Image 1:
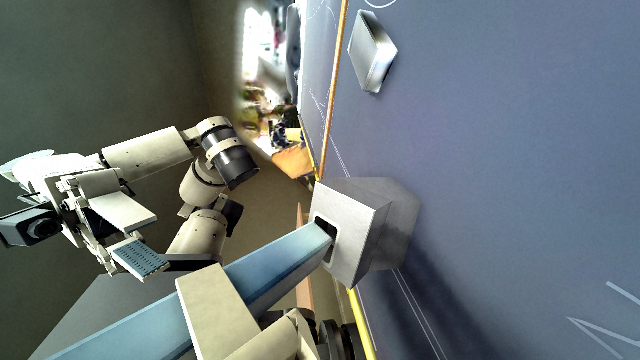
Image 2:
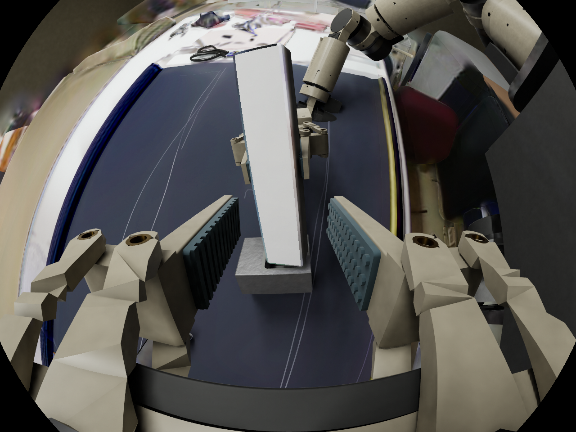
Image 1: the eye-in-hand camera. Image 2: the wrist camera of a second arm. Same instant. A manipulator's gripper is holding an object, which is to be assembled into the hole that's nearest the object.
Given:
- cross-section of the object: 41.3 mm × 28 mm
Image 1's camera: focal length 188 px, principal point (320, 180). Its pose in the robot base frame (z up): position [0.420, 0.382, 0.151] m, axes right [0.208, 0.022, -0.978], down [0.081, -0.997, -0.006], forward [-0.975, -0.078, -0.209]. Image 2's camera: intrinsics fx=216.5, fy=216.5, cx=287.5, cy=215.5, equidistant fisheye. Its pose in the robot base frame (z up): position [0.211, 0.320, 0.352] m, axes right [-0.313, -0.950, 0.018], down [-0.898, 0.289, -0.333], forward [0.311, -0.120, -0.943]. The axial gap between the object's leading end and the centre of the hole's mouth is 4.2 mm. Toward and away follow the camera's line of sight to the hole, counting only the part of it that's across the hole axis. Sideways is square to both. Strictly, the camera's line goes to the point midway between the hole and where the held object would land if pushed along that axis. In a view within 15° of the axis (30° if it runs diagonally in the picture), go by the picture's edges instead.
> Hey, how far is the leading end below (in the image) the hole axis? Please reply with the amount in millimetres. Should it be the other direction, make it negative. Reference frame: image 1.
0
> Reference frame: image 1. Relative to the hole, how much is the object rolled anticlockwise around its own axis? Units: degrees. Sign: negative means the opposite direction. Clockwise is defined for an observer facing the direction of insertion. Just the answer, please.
-13
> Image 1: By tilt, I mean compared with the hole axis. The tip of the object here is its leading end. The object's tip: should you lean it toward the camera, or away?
toward
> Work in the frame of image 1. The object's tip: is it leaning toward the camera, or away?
away
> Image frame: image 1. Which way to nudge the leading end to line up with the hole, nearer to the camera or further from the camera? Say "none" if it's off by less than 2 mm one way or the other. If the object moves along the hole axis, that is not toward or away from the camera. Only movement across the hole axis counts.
nearer
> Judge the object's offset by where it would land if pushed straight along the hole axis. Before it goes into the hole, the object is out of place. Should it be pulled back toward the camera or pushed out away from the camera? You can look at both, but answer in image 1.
Pulled back
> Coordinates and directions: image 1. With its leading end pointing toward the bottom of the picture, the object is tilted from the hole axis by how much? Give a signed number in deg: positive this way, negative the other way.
-3
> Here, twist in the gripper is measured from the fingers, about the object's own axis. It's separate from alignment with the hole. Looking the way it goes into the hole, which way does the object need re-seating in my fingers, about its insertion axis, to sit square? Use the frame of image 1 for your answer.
Counterclockwise
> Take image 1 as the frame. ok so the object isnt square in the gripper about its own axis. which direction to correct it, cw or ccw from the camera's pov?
ccw
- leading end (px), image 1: (316, 243)
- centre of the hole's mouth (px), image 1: (322, 239)
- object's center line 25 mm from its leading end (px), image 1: (299, 255)
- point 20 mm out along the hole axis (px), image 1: (308, 247)
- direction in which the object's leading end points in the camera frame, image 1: [0.59, -0.15, 0.79]
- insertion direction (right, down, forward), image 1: [0.66, -0.13, 0.74]
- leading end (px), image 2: (288, 257)
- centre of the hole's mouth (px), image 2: (283, 258)
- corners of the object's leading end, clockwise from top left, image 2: (274, 249), (307, 251), (303, 267), (267, 264)
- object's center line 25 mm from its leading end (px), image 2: (285, 239)
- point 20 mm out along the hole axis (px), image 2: (282, 245)
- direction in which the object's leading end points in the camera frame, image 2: [0.10, 0.87, 0.48]
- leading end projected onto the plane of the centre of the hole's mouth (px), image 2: (288, 260)
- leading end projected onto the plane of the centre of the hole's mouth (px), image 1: (318, 241)
